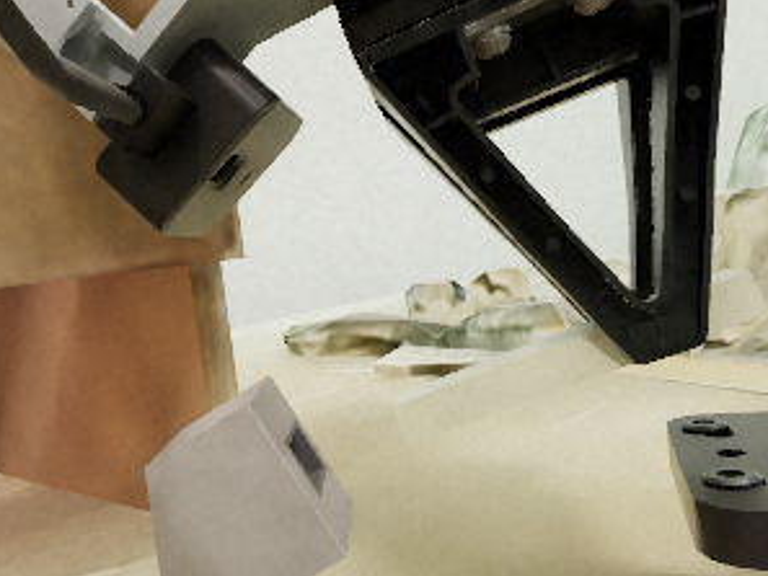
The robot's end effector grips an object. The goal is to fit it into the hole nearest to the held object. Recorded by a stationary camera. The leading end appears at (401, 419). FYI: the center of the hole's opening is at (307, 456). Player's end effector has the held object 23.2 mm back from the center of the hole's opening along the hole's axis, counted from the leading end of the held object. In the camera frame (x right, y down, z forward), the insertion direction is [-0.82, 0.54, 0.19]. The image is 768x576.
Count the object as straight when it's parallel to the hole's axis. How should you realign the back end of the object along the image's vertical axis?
Tilt it up
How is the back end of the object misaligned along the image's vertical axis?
Tilted down
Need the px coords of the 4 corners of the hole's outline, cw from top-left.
(297, 425), (323, 465), (317, 489), (288, 445)
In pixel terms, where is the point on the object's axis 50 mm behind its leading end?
(623, 336)
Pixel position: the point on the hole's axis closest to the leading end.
(392, 404)
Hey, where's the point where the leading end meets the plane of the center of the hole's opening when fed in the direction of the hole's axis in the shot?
(315, 471)
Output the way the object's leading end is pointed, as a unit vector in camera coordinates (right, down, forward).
[-0.89, 0.39, 0.25]
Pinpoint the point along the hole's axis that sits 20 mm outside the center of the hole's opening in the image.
(380, 411)
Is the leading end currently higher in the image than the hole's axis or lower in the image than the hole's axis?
Lower
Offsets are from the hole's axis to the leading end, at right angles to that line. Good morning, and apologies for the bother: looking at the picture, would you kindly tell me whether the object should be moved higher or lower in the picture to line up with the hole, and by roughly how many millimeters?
Higher, by 3.8 mm
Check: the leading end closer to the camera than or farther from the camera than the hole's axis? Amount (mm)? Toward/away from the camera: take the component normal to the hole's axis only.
Can't tell exactly from this view: probably between 6.0 mm closer and 6.0 mm farther. A closer look or another angle would help.
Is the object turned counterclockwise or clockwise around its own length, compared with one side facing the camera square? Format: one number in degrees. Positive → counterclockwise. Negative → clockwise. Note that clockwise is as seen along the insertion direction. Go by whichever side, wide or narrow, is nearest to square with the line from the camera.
9.0
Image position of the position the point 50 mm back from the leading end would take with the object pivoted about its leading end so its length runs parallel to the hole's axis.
(601, 299)
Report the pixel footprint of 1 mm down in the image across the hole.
4.4
